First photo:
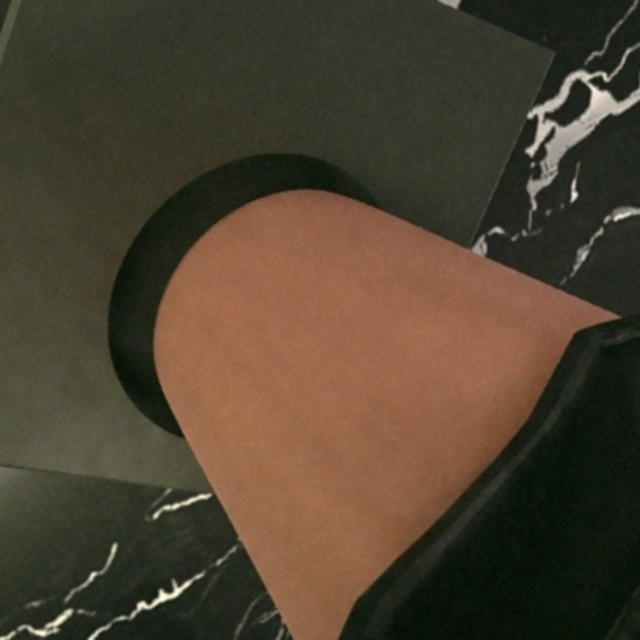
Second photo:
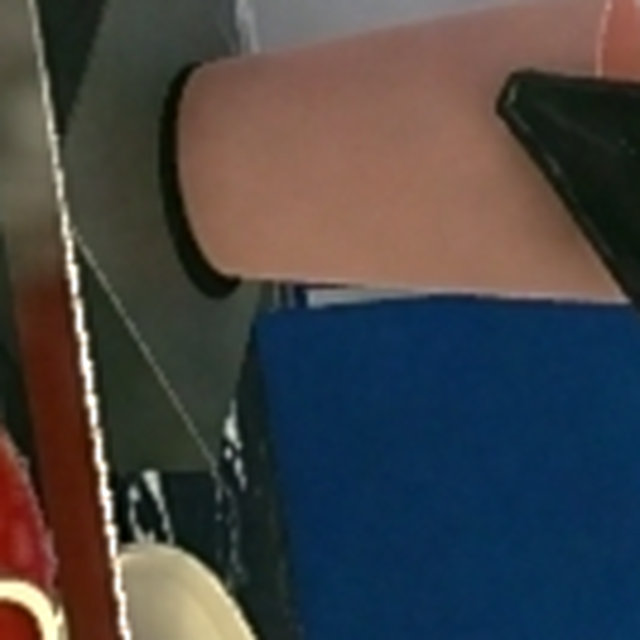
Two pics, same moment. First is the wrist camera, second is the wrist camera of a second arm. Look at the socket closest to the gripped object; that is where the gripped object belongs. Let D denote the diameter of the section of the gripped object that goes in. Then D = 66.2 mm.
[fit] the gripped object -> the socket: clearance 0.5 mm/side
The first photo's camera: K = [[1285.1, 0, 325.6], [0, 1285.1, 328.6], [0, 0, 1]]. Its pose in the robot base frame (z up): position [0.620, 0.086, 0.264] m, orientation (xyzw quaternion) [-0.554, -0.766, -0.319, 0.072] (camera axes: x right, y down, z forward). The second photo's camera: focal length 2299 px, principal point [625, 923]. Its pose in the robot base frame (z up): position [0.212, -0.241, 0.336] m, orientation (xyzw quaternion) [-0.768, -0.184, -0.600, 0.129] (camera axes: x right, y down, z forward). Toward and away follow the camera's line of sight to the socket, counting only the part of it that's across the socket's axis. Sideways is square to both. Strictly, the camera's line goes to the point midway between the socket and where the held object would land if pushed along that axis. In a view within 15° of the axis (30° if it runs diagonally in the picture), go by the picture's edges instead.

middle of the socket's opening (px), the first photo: [259, 305]
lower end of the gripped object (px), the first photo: [283, 320]
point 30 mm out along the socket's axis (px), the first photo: [325, 366]
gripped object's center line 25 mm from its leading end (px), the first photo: [338, 372]
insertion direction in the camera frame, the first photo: [-0.46, -0.41, 0.79]
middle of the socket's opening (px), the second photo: [208, 183]
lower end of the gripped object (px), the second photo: [217, 171]
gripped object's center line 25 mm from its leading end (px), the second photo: [295, 166]
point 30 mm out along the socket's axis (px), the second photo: [302, 177]
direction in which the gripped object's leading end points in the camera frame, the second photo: [-0.97, -0.03, 0.24]
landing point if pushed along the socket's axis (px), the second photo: [215, 171]
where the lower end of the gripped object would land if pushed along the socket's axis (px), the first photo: [282, 319]
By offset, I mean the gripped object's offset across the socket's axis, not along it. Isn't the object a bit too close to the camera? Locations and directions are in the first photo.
No
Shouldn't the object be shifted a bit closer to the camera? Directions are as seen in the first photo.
Yes
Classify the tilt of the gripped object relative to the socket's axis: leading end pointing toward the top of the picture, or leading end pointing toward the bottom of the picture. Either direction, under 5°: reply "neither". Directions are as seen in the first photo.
neither
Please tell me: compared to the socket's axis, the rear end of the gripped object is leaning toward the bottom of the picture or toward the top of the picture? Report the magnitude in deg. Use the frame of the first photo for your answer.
0°
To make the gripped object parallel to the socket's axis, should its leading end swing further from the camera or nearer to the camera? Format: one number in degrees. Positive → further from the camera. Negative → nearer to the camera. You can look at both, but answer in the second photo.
0
